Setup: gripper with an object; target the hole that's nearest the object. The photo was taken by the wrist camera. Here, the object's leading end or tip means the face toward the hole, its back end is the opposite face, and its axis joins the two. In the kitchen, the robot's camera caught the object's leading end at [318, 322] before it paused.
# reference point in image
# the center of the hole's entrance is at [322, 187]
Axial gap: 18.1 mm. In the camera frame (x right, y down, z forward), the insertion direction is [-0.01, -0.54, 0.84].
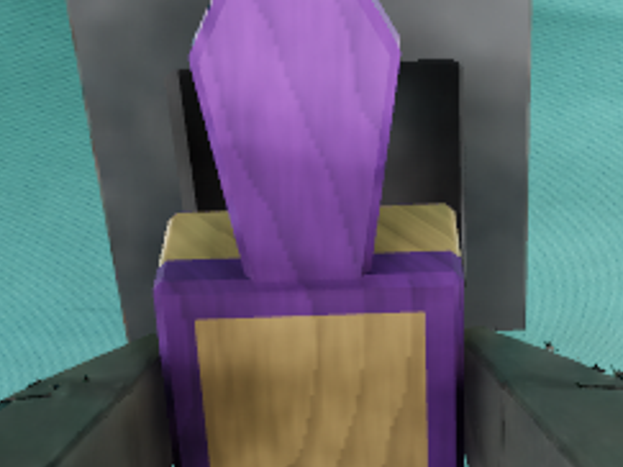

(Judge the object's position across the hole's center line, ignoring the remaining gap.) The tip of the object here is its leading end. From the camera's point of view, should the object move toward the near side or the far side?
Toward the near side.

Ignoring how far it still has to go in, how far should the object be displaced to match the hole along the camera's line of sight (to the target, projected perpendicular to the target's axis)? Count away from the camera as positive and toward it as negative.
-6.1 mm

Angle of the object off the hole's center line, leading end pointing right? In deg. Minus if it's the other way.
0

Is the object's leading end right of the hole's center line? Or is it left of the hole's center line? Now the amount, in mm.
0.2 mm right

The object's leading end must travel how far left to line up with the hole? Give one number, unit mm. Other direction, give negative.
0.2

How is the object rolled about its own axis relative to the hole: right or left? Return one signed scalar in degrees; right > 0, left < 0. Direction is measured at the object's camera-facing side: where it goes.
1

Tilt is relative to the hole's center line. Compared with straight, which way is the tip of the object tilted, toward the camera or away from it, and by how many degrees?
Away from the camera, 6°
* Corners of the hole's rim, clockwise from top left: [163, 70], [463, 58], [465, 292], [196, 302]
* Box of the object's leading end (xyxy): [168, 198, 455, 435]
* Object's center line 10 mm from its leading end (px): [316, 374]
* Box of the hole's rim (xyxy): [163, 58, 465, 302]
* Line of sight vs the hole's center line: 35°
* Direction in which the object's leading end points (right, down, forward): [-0.02, -0.44, 0.90]
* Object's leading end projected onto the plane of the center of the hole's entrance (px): [322, 226]
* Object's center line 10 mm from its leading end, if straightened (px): [315, 382]
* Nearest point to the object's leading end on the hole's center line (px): [318, 280]
